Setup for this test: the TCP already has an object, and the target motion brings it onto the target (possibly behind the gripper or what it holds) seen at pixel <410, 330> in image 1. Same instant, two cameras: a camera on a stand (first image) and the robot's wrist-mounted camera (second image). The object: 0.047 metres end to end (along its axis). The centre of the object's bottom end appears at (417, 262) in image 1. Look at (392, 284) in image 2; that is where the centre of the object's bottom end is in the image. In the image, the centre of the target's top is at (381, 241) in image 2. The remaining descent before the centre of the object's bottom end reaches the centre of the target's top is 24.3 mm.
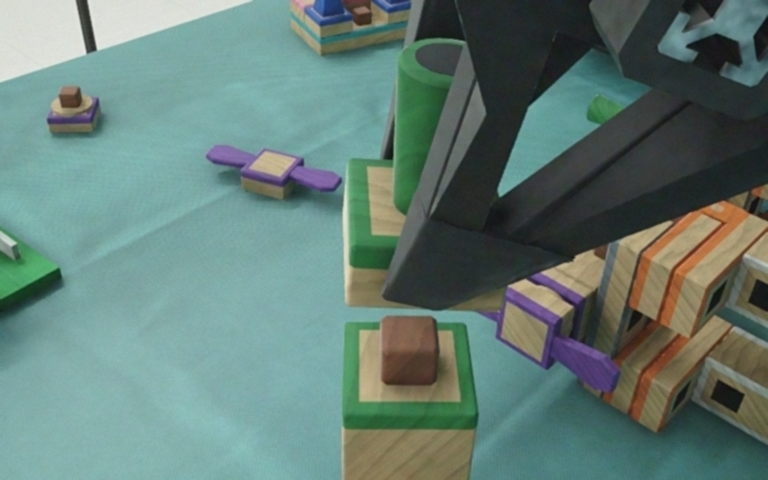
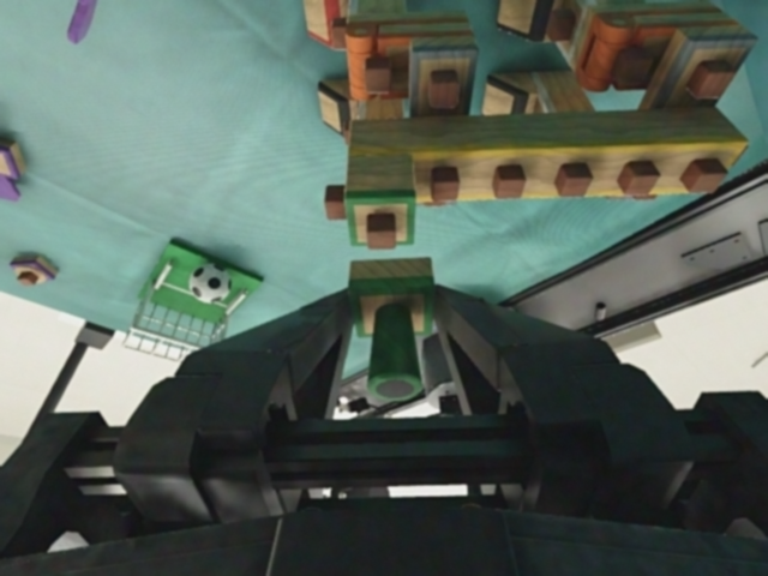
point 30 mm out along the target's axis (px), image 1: (416, 228)
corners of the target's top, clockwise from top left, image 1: (382, 312), (435, 312), (439, 350), (383, 350)
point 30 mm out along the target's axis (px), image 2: (381, 296)
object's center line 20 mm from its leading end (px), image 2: (393, 323)
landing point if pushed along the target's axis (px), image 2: (391, 241)
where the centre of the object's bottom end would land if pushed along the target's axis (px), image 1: (412, 344)

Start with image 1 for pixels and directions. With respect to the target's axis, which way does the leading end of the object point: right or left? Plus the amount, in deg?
4° left

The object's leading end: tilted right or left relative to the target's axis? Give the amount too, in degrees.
4° left

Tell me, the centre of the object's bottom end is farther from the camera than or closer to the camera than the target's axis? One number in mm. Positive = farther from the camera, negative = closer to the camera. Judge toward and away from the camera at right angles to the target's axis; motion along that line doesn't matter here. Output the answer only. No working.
-4

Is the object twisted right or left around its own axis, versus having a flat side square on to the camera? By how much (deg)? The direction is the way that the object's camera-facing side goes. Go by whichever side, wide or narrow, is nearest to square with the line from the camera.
11° right

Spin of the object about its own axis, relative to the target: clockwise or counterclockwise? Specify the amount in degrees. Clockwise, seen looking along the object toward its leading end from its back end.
2° counterclockwise

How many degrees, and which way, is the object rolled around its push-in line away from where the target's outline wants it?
2° counterclockwise.

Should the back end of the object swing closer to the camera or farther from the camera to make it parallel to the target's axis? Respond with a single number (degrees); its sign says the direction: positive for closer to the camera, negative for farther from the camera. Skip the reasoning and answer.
1
